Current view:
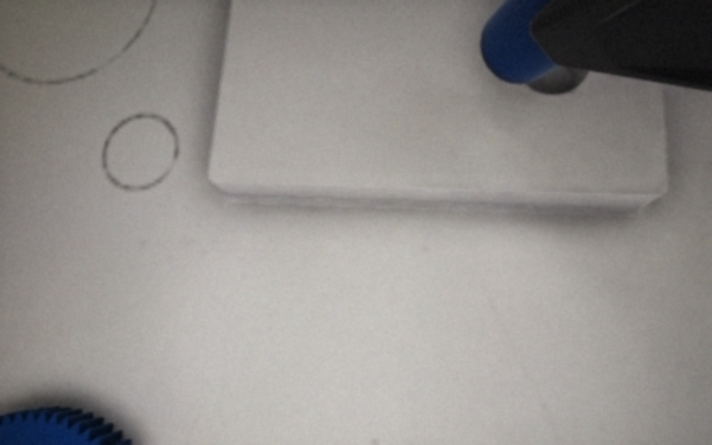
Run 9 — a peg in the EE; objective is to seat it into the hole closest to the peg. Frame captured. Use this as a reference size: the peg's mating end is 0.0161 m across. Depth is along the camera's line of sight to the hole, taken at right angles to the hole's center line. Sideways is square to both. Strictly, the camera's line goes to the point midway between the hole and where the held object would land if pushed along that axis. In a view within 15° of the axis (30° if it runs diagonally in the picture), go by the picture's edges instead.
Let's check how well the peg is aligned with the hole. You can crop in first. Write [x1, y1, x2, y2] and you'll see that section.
[380, 0, 690, 310]
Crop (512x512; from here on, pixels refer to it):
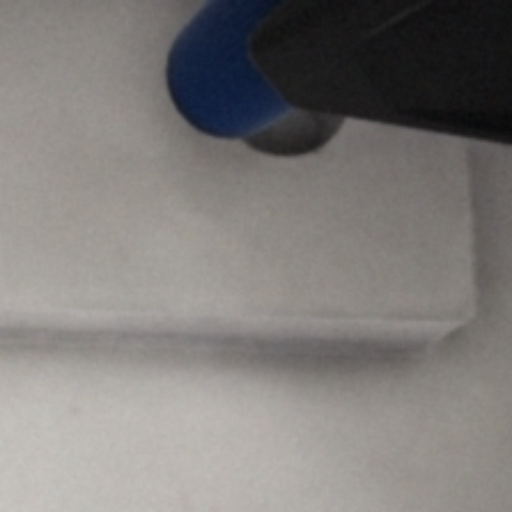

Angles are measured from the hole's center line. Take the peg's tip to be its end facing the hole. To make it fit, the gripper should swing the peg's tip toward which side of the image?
Right

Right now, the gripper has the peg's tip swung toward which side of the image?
Left

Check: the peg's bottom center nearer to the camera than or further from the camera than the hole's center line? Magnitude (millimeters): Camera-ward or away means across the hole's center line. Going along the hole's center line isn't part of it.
9.0 mm nearer

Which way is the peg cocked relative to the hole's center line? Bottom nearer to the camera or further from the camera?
further
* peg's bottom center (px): [227, 75]
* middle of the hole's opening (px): [285, 100]
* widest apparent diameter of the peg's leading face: 130 px
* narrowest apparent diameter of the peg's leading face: 124 px
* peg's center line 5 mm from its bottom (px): [244, 61]
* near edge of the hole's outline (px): [266, 152]
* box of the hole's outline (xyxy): [223, 47, 347, 155]
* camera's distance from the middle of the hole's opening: 13.7 cm
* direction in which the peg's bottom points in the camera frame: [-0.09, 0.00, 1.00]
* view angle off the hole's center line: 31°
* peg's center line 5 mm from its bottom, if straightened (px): [234, 52]
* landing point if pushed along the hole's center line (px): [209, 139]
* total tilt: 18°
